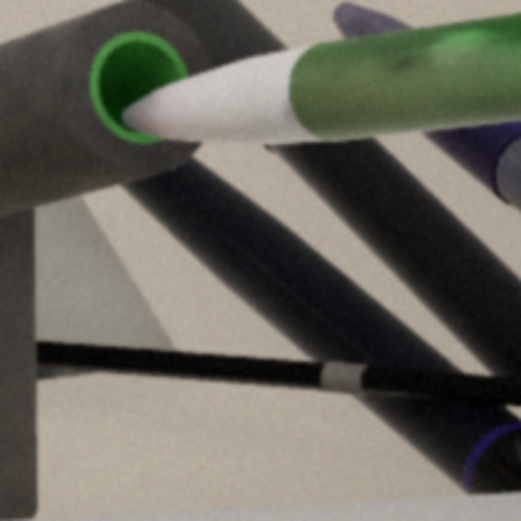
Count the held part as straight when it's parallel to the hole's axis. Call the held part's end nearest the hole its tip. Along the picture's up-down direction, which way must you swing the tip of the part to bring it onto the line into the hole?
Downward
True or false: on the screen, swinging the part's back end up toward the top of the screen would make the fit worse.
False
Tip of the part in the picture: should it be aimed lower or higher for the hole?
lower
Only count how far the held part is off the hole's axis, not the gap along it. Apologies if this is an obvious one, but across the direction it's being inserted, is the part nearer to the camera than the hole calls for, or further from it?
nearer
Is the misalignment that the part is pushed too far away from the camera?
No
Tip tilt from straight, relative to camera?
5° toward the camera.
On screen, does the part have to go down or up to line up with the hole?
Up
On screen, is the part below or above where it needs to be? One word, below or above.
below
